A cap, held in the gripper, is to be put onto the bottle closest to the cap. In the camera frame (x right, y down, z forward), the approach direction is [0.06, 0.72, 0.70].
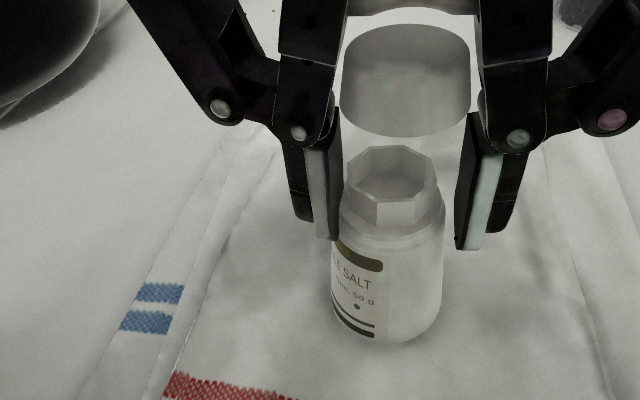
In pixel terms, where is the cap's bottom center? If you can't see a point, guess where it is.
[404, 98]
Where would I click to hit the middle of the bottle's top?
[390, 171]
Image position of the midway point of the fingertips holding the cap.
[397, 226]
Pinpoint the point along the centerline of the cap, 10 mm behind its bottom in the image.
[406, 61]
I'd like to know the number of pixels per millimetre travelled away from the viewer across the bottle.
2.2
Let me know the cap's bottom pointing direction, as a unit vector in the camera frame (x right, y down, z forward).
[0.07, 0.73, 0.68]
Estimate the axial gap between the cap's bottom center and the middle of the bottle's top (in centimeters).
2.94
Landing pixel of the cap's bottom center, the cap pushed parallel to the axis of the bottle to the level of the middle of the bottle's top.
[397, 184]
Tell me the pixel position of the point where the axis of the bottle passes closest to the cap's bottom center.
[396, 86]
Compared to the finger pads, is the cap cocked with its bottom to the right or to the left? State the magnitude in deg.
0°
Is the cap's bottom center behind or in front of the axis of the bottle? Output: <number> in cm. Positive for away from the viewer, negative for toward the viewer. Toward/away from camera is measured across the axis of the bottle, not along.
-0.53
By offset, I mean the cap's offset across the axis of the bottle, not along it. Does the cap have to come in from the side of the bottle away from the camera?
No
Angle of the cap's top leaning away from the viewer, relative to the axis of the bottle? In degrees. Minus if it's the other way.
1
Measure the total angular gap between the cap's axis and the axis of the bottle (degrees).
1
